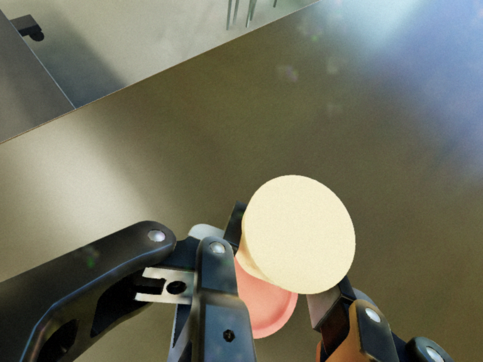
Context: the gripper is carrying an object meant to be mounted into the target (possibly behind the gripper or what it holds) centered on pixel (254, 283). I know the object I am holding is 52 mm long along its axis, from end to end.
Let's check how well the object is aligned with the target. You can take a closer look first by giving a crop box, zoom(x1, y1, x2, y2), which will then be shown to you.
zoom(140, 132, 370, 362)
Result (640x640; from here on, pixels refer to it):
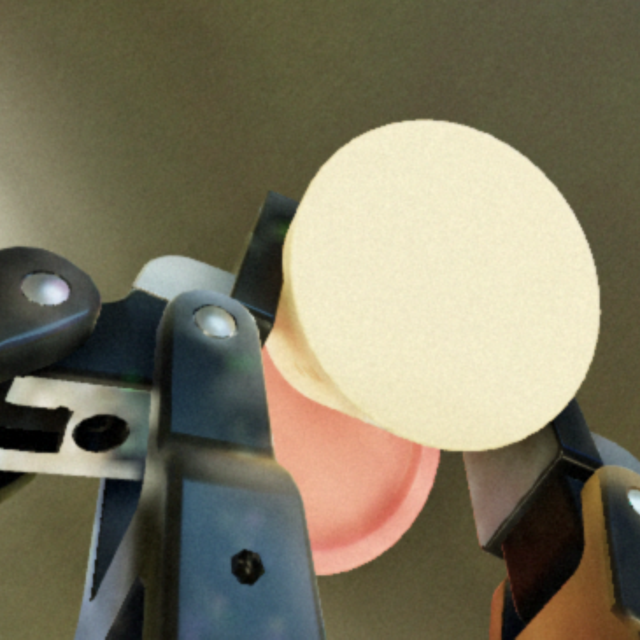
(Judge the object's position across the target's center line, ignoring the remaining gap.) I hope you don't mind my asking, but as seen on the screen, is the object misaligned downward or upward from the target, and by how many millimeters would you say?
Upward, 21 mm
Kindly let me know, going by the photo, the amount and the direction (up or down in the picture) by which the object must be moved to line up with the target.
Down, 21 mm
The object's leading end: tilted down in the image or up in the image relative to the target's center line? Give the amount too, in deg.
down, 3°
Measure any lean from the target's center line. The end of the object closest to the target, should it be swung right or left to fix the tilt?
It should be swung right.
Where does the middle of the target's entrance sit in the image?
(317, 422)
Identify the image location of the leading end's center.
(345, 314)
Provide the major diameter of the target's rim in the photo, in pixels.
243 px
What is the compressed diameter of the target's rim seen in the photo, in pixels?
216 px
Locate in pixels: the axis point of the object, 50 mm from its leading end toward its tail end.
(444, 271)
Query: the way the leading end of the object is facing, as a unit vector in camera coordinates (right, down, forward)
[-0.19, 0.38, 0.91]
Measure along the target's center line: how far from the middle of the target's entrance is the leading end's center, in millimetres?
Can't tell exactly when looking along the axis: probably 0 to 6 mm. A look from the side would help.
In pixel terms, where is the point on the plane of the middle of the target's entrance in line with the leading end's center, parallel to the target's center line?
(342, 315)
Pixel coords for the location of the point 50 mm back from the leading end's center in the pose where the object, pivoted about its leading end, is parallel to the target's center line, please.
(435, 287)
